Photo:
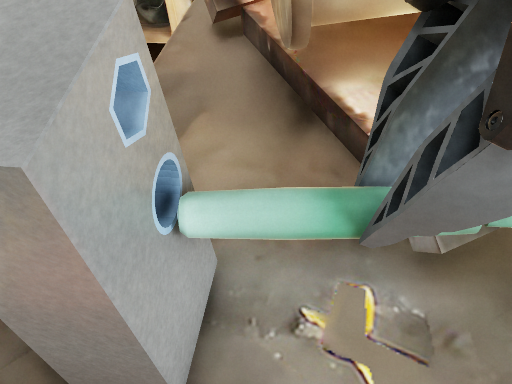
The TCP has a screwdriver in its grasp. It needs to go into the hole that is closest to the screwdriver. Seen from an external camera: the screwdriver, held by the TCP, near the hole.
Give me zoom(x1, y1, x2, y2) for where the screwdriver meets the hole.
zoom(110, 110, 360, 360)
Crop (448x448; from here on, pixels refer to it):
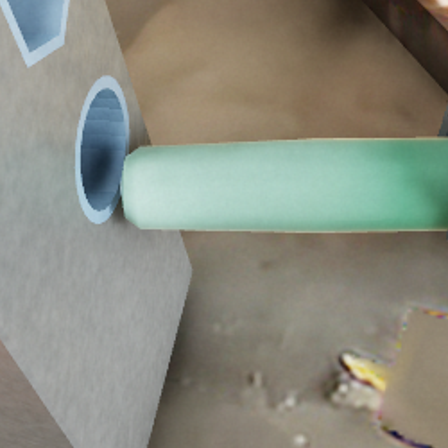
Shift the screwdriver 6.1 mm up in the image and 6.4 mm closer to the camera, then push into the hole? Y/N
No. Swing the screwdriver's back end 4 deg down in the image and 14 deg closer to the camera, pivoting on its leading end. Then make that move, and push it straight in.
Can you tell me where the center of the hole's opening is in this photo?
(104, 149)
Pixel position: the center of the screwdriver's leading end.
(119, 187)
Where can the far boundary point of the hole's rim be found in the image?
(125, 152)
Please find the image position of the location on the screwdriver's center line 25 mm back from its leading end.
(267, 187)
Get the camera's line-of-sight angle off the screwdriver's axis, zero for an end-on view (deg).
84
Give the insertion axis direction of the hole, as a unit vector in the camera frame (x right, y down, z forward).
[-0.98, -0.06, 0.20]
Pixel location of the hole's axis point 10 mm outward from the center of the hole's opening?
(162, 153)
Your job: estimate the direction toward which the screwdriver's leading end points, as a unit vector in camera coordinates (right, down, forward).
[-1.00, 0.00, -0.04]
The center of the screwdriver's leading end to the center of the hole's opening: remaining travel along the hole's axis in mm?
0.9 mm
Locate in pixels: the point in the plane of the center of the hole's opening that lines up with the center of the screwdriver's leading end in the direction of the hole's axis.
(115, 187)
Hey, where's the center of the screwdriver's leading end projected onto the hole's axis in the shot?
(109, 150)
